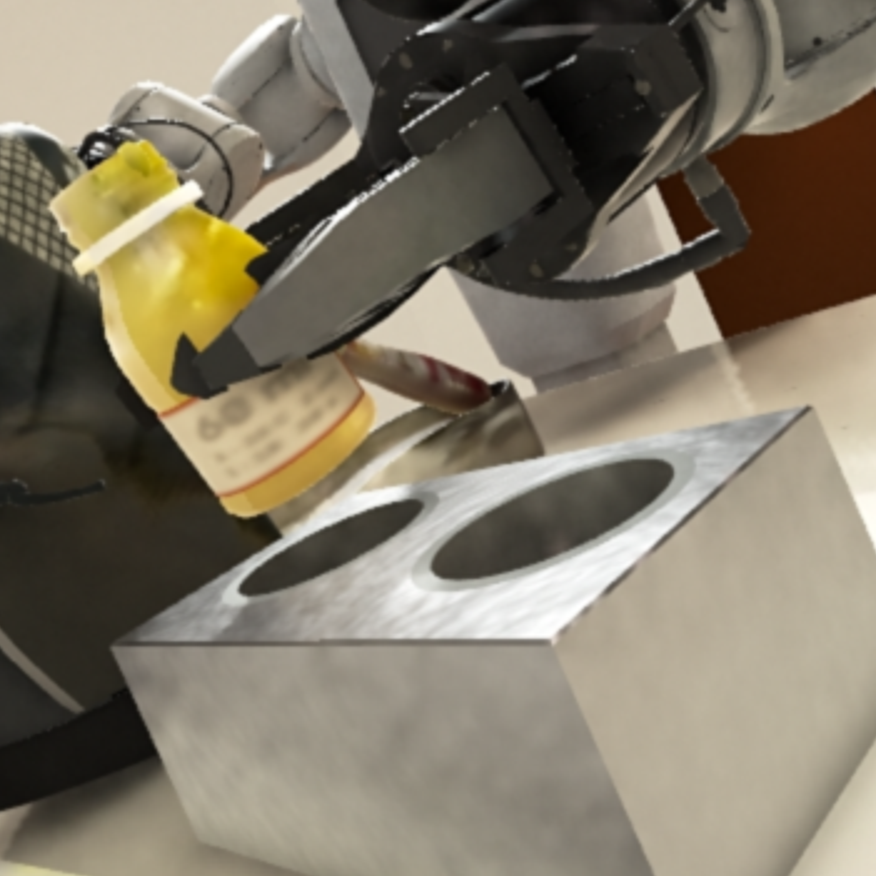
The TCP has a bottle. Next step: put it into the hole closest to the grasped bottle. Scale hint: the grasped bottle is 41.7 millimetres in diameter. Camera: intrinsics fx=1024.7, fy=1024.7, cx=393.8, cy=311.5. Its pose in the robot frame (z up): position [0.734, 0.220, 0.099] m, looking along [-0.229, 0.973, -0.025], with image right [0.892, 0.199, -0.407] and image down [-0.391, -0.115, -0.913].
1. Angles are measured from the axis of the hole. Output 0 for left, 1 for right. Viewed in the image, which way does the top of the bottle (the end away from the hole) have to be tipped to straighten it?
1
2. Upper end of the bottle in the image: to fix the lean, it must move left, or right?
right
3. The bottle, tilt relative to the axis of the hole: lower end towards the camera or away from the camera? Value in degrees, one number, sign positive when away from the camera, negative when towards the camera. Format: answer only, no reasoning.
+6.5
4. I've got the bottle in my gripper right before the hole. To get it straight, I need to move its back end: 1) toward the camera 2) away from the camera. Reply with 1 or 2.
2
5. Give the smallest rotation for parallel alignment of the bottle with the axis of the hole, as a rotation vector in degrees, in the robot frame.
[-10, 8, 0]
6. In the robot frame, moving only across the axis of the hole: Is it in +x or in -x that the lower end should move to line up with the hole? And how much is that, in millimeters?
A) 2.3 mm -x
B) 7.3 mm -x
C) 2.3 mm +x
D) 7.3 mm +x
A
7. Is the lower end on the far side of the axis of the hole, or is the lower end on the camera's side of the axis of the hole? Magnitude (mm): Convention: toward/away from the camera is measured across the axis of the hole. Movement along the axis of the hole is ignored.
Hard to tell from this view: somewhere between 3.0 mm to the camera's side and 9.0 mm to the far side. A closer look or another angle would help.
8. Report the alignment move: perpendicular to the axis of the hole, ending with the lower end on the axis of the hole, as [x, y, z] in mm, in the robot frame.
[-2.3, -1.8, 0.0]
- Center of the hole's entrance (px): (331, 545)
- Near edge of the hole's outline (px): (340, 566)
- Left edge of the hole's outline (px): (237, 590)
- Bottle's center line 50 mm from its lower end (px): (180, 287)
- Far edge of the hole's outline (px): (324, 527)
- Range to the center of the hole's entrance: 24.1 cm
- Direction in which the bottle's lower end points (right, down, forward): [0.56, 0.81, 0.16]
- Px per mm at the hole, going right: 4.4
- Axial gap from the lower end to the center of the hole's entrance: 18.8 mm
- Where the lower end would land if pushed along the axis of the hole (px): (342, 539)
